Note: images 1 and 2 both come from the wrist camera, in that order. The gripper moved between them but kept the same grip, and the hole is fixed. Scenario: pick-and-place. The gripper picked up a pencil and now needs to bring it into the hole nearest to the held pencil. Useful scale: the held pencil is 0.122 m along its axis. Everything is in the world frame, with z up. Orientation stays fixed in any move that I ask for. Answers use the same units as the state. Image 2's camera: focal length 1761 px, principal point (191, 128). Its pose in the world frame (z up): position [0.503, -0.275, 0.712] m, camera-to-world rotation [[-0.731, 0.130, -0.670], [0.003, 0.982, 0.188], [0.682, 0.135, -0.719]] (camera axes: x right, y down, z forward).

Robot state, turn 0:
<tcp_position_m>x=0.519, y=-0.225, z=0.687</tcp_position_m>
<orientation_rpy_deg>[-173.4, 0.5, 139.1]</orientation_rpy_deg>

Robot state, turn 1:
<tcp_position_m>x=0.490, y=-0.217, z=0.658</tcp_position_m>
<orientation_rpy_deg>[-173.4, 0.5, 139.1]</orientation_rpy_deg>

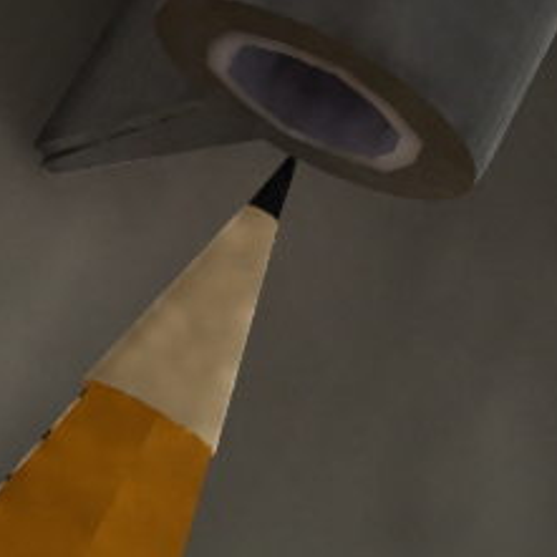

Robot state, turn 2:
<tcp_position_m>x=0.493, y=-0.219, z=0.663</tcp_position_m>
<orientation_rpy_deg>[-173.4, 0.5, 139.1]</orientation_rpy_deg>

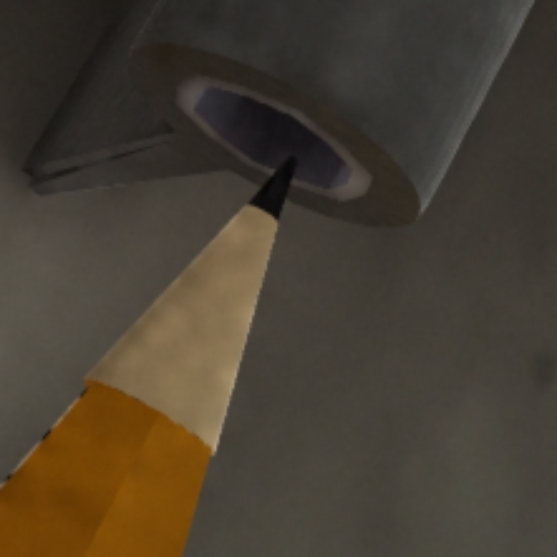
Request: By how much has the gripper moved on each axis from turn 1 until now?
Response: x=0.003, y=-0.002, z=0.005

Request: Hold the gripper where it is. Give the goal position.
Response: x=0.493, y=-0.219, z=0.663
